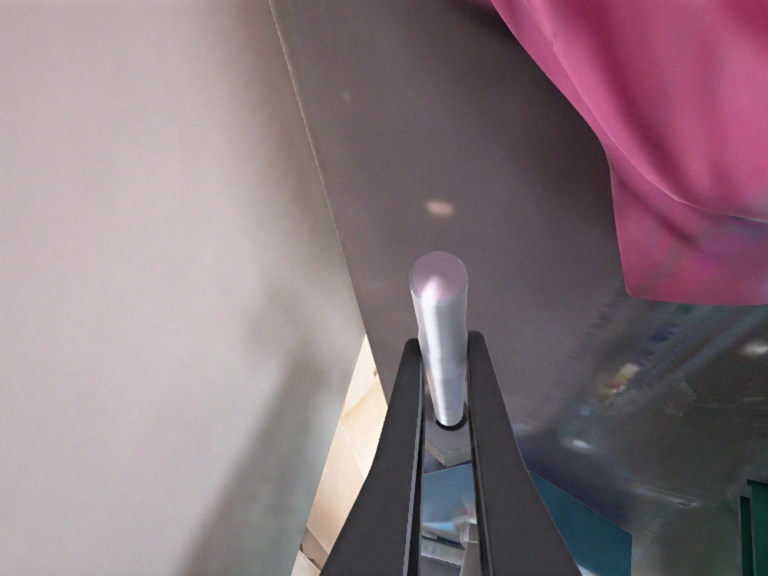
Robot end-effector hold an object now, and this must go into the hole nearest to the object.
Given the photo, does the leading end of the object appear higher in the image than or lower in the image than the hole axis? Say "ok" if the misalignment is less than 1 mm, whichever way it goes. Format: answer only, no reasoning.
ok
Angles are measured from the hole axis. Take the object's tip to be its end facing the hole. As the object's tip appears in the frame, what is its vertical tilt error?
Tip tilted up
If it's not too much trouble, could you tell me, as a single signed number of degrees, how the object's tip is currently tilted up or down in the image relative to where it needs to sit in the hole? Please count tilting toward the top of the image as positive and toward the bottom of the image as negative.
+5°
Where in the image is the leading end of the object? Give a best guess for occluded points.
[448, 411]
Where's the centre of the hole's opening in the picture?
[450, 412]
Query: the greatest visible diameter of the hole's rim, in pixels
37 px
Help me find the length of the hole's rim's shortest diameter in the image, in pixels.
35 px
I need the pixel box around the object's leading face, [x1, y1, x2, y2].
[434, 397, 463, 426]
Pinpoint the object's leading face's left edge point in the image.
[434, 412]
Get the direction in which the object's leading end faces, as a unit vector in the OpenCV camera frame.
[0.12, 0.36, 0.92]
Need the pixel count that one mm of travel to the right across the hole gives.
2.5
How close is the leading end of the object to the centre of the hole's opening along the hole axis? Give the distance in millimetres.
Can't tell exactly when looking along the axis: about 0 to 10 mm. A look from the side would help.
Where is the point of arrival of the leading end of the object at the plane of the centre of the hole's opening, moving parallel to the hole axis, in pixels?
[449, 413]
